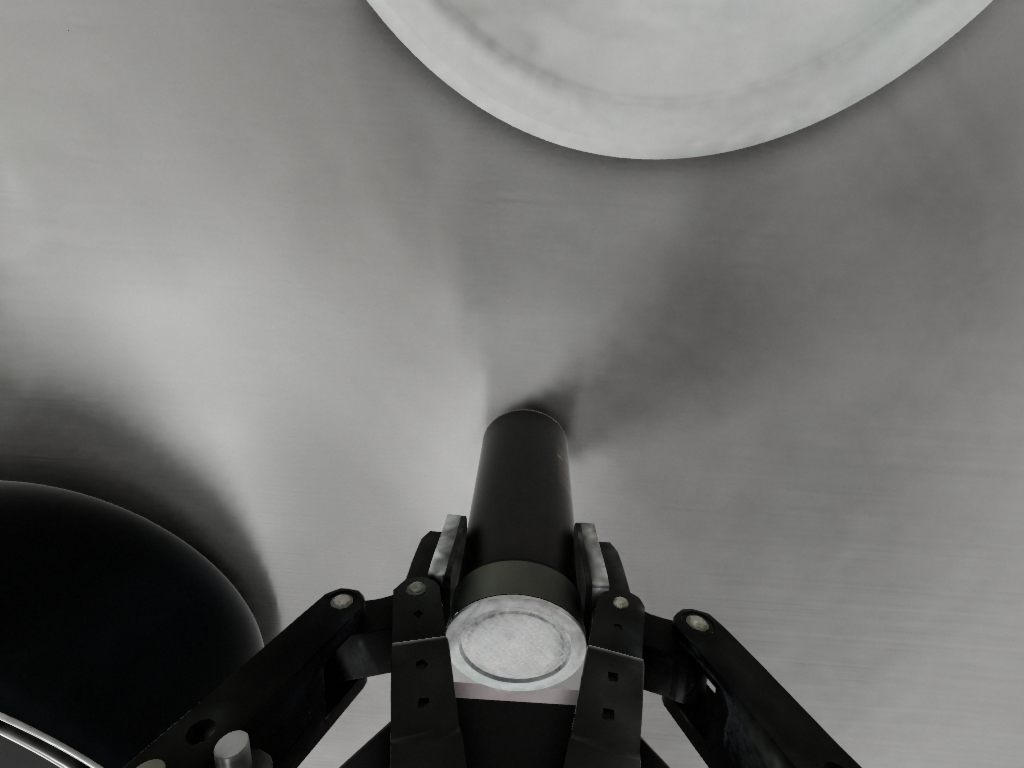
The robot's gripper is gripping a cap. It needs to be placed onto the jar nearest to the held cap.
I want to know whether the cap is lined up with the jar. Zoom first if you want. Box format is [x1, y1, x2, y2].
[440, 490, 650, 700]
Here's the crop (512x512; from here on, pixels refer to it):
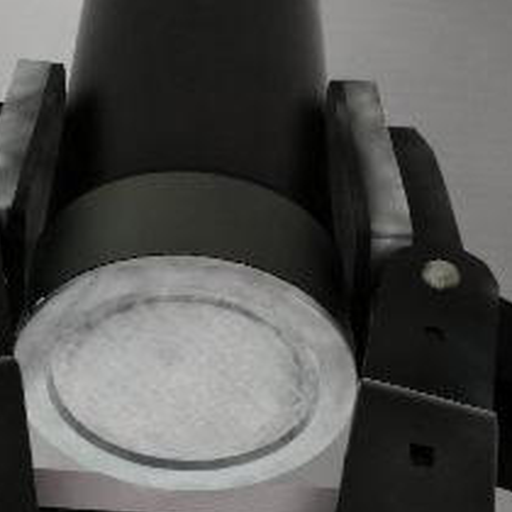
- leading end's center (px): (187, 290)
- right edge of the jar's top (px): (346, 287)
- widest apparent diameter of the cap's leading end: 321 px
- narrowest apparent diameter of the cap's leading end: 222 px
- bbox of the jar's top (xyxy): [35, 166, 344, 378]
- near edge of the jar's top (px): (195, 165)
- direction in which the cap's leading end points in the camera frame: [0.05, -0.45, 0.89]
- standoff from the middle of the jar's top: 4.5 mm
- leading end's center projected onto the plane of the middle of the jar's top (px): (188, 259)
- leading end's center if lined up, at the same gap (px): (189, 308)

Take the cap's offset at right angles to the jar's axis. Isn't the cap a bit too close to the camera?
Yes

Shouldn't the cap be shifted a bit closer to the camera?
No

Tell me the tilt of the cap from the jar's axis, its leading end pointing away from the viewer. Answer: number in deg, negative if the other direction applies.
1
